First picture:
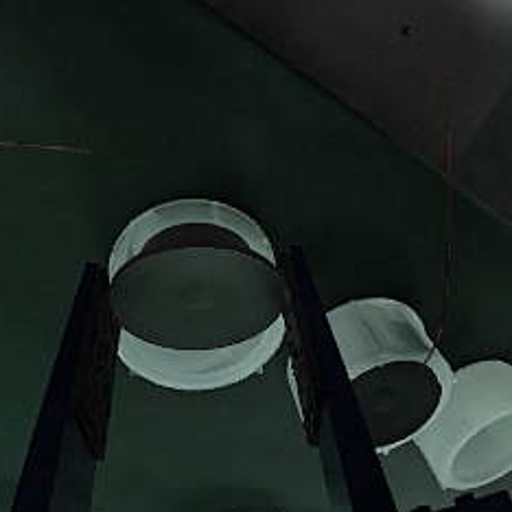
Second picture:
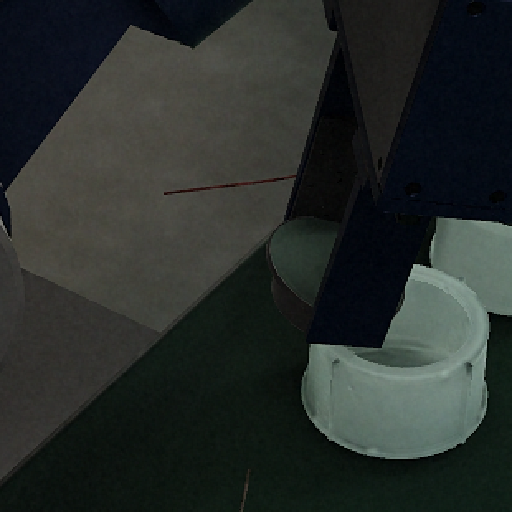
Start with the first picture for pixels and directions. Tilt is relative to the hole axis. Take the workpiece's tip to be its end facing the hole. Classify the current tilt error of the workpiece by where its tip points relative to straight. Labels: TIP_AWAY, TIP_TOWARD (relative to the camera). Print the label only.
TIP_TOWARD
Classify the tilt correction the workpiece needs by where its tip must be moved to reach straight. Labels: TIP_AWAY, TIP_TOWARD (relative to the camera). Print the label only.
TIP_AWAY
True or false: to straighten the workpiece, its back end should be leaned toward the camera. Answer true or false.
true
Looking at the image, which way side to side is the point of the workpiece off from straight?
Right
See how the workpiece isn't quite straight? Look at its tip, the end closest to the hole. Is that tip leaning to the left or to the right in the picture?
Right
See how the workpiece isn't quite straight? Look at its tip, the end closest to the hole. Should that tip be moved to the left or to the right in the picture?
Left
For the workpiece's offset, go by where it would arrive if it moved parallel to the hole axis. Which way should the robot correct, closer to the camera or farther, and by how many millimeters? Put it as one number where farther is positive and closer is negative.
+30.3 mm
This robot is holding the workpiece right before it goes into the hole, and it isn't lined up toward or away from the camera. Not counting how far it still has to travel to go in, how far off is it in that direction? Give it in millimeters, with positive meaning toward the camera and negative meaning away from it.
+30.3 mm
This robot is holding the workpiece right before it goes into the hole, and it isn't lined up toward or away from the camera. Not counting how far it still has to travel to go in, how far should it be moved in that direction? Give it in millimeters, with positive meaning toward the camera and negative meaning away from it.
-30.3 mm
